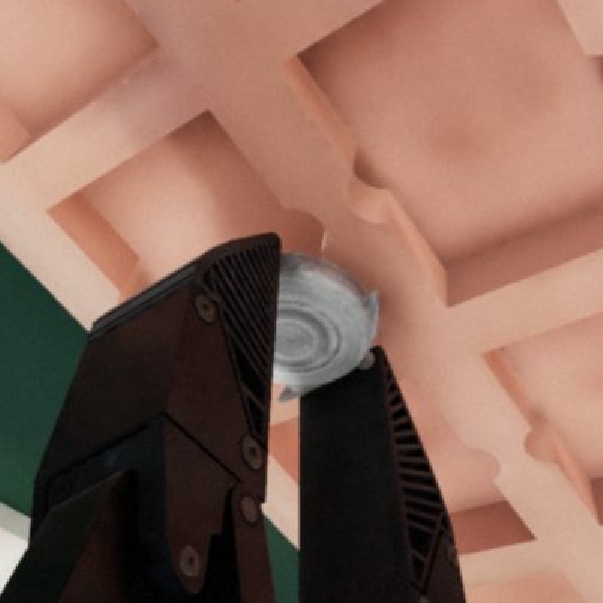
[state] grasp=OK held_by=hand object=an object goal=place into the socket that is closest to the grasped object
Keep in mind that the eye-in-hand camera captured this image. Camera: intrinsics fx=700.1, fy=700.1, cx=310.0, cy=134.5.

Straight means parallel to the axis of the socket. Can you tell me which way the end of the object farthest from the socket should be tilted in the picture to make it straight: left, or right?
Left

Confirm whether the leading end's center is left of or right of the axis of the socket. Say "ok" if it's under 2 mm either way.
Right

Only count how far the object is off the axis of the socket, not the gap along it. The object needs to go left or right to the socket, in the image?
Left
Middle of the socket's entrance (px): (214, 270)
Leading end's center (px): (295, 310)
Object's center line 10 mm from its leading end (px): (290, 338)
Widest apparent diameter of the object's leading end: 157 px
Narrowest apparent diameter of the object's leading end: 114 px
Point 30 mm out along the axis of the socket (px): (182, 350)
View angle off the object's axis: 45°
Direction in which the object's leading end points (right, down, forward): [0.10, -0.51, 0.86]
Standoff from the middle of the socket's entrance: 9.7 mm
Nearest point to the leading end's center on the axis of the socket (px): (205, 293)
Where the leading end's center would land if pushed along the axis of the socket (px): (300, 286)
